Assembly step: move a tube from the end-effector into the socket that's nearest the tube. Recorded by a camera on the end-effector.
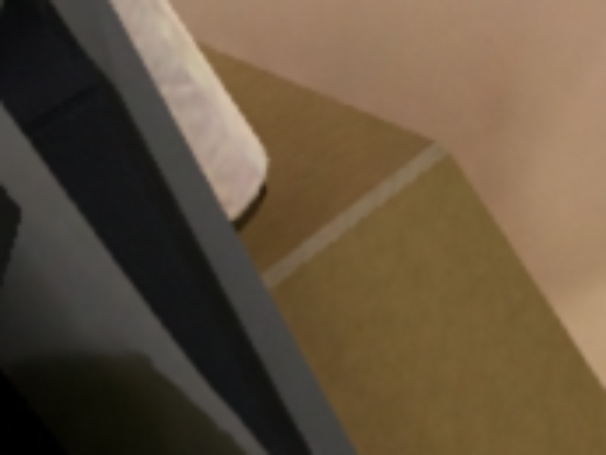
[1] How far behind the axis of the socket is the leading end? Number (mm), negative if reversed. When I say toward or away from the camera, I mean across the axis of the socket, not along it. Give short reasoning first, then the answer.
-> Leading end at (203, 208), socket at (180, 239)
Gap along the axis ≈ 1.5 mm
Pushed straight in, it lands at (223, 237)
Its miss has a component of 23.3 px toward the viewer
Scale that way ≈ 7.54 px/mm
Offset = 23.3 / 7.54 = 3.1 mm
Answer: -3.1

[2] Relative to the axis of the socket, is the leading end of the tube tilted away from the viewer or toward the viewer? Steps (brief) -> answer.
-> If it were straight, the tube would be seen about 72° from end-on
It's seen about 68° from end-on
Its rear end leans 72 - 68 = 4° toward the viewer, so its leading end points away from the viewer
Answer: away
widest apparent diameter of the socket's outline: 207 px
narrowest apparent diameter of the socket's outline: 63 px
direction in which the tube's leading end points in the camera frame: [0.53, 0.82, 0.23]
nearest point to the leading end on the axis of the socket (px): (160, 210)
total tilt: 5 degrees
